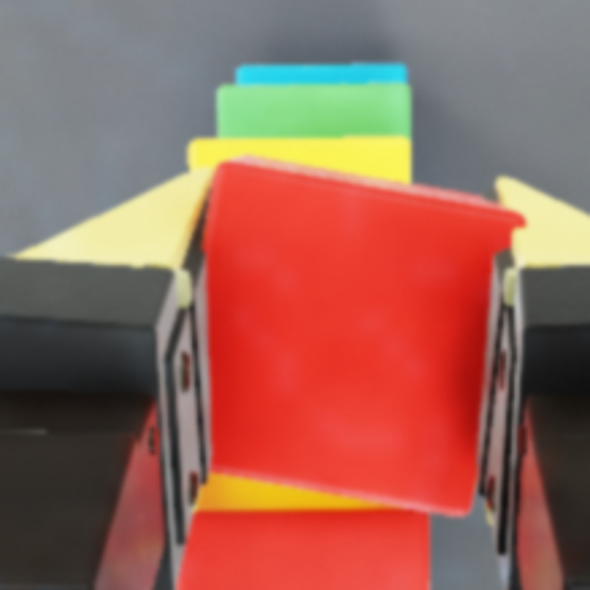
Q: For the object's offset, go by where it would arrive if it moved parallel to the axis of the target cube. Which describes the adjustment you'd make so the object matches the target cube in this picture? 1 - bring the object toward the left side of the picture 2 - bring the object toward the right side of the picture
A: 1
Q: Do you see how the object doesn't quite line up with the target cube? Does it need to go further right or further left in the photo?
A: It needs to go further left.
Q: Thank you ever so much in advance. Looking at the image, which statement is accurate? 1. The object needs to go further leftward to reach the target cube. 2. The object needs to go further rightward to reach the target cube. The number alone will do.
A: 1
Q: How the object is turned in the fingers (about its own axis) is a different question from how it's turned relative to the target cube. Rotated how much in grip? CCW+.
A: -10°
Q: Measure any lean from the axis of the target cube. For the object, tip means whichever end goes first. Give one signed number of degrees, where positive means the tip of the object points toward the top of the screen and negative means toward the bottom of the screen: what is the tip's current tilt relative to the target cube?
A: 2
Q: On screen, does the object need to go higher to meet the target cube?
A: Yes
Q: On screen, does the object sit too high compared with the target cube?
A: No
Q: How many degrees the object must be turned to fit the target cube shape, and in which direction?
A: 11° counterclockwise
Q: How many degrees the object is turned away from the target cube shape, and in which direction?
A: 11° clockwise
